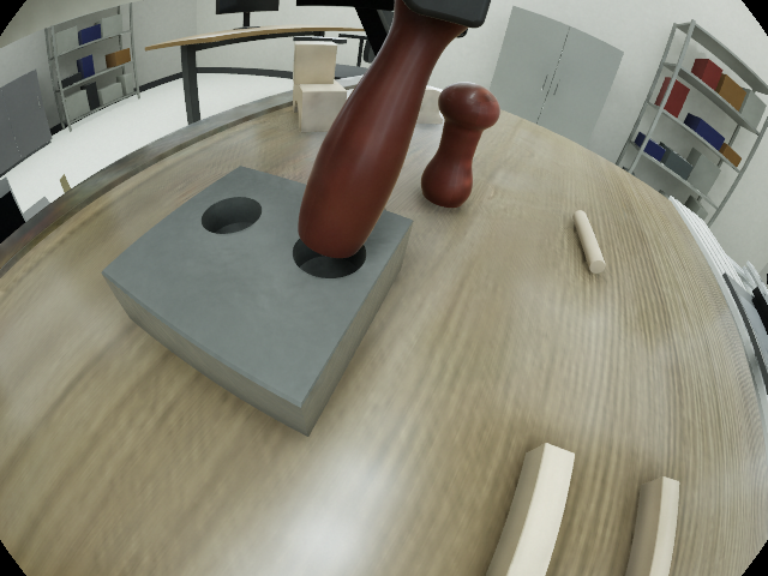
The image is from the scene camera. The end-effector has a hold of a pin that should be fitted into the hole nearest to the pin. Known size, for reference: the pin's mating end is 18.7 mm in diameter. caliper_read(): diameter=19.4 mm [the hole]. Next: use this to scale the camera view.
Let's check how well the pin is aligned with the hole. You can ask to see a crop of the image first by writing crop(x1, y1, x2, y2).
crop(100, 0, 530, 430)
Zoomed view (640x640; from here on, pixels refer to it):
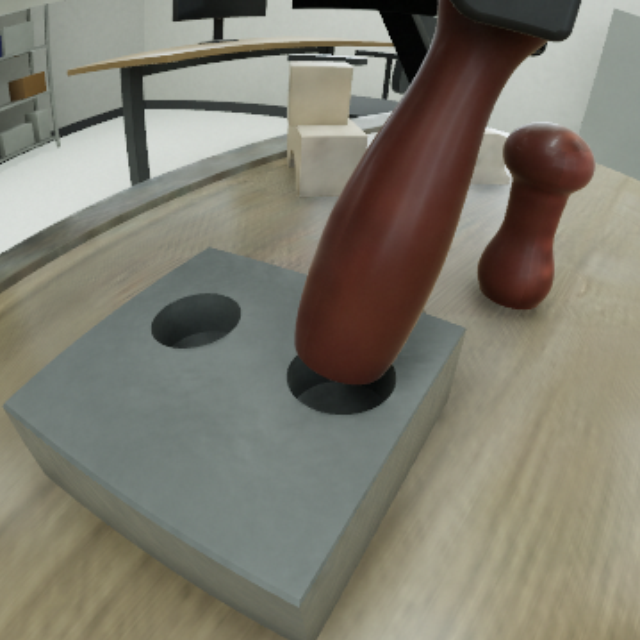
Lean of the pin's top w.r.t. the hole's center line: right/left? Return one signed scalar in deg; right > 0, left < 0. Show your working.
Bottom at (340, 354)
50 mm back along its center line: (467, 66)
If it were straight, that would be at (365, 40)
The difference has a component of 108.1 px right
At about 8.04 px/mm, that's 108.1 / 8.04 = 13.4 mm
Its top leans asin(13.4 / 50) = 16° that way, so its bottom points left
=> 16
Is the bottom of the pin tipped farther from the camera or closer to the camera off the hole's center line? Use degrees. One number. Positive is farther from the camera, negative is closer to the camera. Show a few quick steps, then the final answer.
If it were straight, the pin would be seen about 51° from end-on
It's seen about 56° from end-on
Its top leans 56 - 51 = 5° farther from the camera, so its bottom points closer to the camera
=> -5
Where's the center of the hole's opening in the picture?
(341, 374)
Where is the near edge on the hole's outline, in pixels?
(340, 414)
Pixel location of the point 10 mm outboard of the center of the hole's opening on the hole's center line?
(343, 328)
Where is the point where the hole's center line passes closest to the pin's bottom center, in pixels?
(342, 356)
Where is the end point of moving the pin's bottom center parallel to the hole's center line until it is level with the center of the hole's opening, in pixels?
(339, 372)
